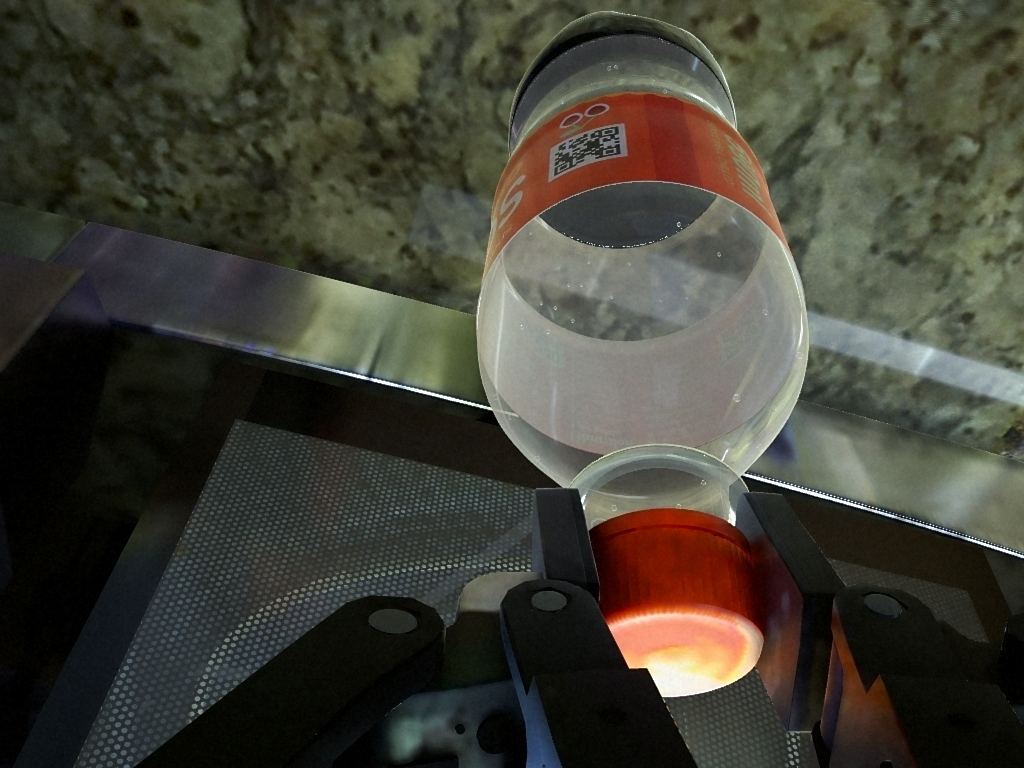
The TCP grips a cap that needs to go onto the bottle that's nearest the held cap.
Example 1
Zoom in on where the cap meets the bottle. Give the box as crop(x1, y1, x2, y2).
crop(510, 380, 860, 730)
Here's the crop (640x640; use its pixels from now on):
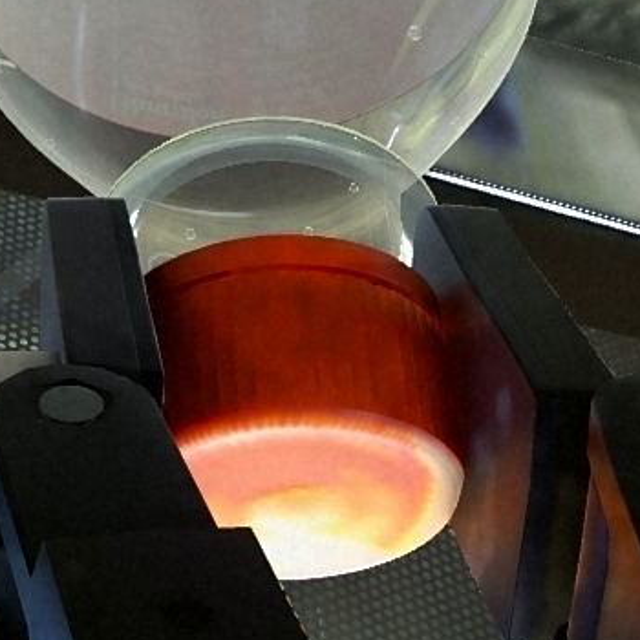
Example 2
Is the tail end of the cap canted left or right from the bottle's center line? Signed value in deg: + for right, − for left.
0
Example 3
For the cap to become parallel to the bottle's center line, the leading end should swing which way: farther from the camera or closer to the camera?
farther
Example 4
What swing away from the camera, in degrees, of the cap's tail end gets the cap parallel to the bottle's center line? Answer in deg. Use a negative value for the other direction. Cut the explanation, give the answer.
-11
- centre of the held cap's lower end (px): x=273, y=332
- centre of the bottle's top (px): x=266, y=264
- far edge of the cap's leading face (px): x=280, y=417
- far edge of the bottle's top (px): x=277, y=385
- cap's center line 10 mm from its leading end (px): x=283, y=433
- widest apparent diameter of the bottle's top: 358 px
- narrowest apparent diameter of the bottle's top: 256 px
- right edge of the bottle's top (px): x=448, y=251
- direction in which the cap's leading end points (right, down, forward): [0.02, -0.73, 0.68]
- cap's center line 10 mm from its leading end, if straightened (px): x=281, y=419
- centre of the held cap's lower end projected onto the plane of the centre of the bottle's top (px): x=266, y=261
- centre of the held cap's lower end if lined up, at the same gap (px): x=273, y=334
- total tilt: 11 degrees
